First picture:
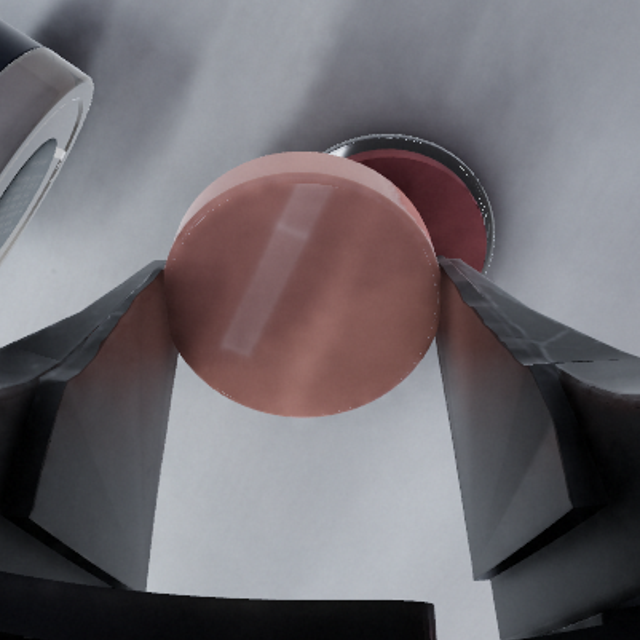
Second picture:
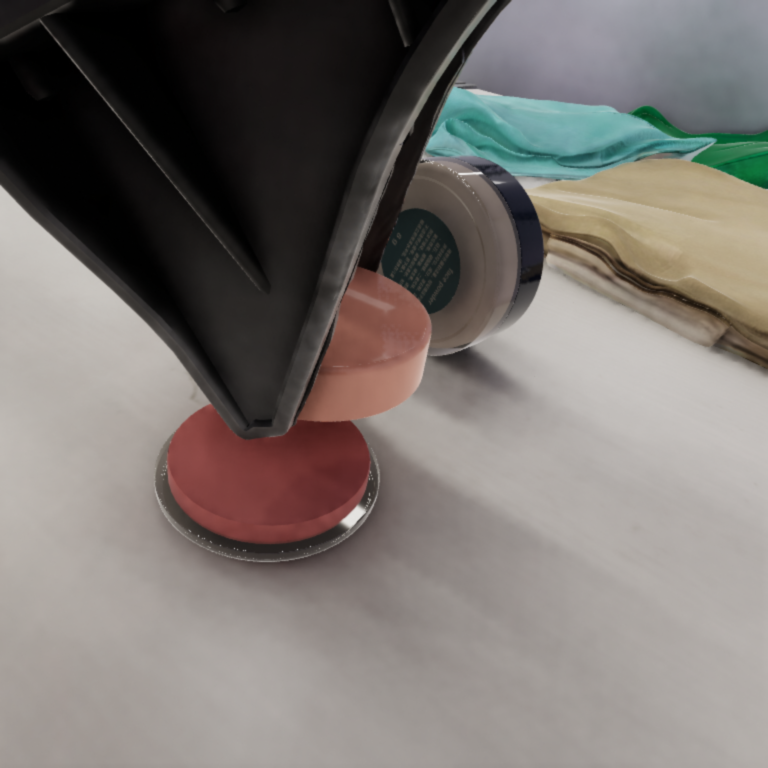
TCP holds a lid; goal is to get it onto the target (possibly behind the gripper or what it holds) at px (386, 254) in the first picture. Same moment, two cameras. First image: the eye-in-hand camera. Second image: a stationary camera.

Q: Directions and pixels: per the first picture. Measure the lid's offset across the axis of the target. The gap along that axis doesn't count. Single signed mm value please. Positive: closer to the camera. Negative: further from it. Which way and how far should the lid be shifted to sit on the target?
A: -4.8

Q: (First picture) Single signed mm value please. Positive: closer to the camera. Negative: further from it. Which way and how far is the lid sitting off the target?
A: 4.8

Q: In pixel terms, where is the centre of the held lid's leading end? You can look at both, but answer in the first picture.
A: (302, 277)

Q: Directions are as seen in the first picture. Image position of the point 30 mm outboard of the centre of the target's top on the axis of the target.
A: (400, 319)

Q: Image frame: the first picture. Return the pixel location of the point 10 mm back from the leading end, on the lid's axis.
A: (301, 300)

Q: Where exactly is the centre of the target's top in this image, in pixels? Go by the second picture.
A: (272, 448)

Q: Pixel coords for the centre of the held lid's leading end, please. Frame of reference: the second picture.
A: (314, 351)

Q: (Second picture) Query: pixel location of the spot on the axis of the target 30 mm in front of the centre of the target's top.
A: (279, 343)

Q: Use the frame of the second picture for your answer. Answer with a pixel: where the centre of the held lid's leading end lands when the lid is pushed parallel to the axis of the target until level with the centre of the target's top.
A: (308, 407)

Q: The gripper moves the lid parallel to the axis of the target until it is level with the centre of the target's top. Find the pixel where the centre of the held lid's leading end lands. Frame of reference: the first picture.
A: (304, 242)
